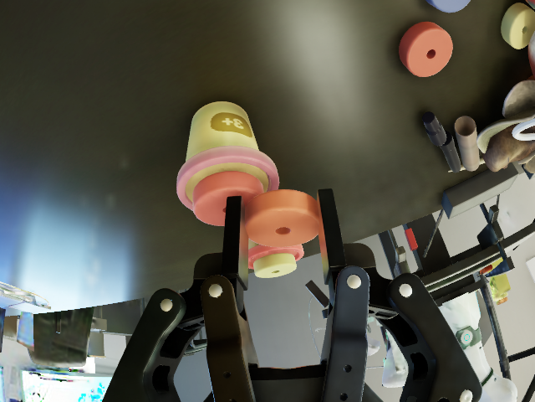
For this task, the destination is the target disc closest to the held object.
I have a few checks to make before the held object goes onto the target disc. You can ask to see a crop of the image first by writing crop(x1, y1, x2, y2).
crop(140, 50, 440, 350)
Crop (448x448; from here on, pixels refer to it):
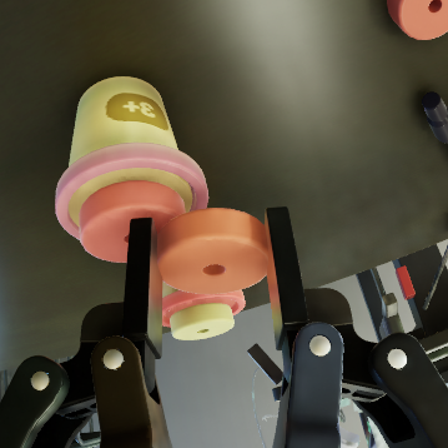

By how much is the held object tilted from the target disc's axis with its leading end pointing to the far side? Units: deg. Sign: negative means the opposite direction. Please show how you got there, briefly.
Leading end at x=212, y=241
10 mm back along its center line: x=213, y=267
If it were straight, that would be at x=218, y=268
The difference has a component of 1.0 px to the near side
At about 1.33 px/mm, that's 1.0 / 1.33 = 0.8 mm
Its back end leans asin(0.8 / 10) = 5° that way, so its leading end points to the far side
Answer: +5

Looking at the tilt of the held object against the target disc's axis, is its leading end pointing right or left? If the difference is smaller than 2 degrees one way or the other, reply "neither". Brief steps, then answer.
Leading end at x=212, y=241
10 mm back along its center line: x=213, y=267
If it were straight, that would be at x=218, y=268
The difference has a component of 4.7 px left
At about 3.17 px/mm, that's 4.7 / 3.17 = 1.5 mm
Its back end leans asin(1.5 / 10) = 9° that way, so its leading end points right
Answer: Right

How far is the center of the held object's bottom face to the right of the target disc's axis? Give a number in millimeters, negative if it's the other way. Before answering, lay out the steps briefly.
Leading end at x=212, y=241, target disc at x=134, y=239
Gap along the axis ≈ 6.0 mm
Pushed straight on, it lands at x=209, y=225
Its miss has a component of 75.6 px right
Scale that way ≈ 3.0 px/mm
Offset = 75.6 / 3.0 = 25.2 mm
Answer: +25.2
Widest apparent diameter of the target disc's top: 109 px
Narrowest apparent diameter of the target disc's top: 56 px
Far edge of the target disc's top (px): x=142, y=262
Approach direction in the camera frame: [-0.17, -0.84, 0.51]
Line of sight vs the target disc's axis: 60 degrees
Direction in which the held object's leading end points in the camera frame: [-0.01, -0.82, 0.58]
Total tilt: 10 degrees
